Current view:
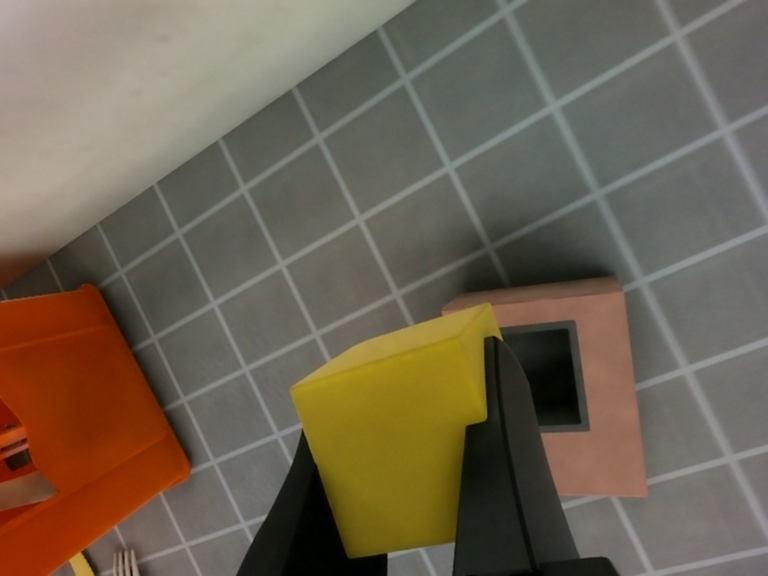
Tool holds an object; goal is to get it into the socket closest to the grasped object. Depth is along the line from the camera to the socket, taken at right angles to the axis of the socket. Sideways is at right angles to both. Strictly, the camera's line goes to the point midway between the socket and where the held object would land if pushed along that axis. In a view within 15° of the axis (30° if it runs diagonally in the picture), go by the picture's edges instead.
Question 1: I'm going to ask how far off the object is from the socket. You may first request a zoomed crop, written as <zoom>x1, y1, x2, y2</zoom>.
<zoom>320, 50, 750, 480</zoom>
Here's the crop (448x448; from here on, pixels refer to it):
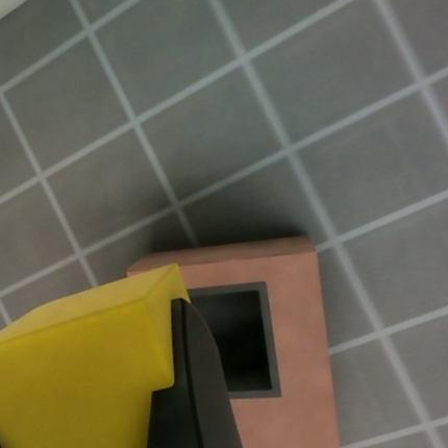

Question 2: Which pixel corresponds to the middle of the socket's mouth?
[212, 344]

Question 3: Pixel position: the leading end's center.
[129, 356]

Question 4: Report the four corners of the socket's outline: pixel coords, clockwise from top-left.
[155, 298], [258, 290], [272, 391], [169, 393]

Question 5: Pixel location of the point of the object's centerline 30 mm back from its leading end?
[88, 412]

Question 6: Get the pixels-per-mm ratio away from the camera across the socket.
2.7

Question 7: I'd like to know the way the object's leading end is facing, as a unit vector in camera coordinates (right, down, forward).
[0.35, -0.15, 0.93]

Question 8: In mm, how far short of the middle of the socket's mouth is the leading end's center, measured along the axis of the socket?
75 mm

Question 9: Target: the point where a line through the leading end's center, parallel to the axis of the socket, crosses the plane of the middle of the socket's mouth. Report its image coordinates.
[179, 285]

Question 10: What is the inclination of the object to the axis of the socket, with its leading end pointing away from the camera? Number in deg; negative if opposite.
0

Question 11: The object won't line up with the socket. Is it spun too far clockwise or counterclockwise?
It's spun 11° too far counterclockwise.

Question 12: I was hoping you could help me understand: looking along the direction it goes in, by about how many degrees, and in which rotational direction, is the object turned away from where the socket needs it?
11° counterclockwise

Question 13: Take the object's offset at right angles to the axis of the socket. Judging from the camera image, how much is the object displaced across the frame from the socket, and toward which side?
18 mm toward the left

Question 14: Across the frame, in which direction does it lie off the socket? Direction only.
left

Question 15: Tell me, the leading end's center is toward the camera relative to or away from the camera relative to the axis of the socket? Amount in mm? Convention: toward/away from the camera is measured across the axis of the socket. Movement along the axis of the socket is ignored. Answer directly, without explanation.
Toward, 14 mm

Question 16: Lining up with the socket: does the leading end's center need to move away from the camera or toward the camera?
Away

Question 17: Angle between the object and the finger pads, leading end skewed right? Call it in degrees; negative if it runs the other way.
0
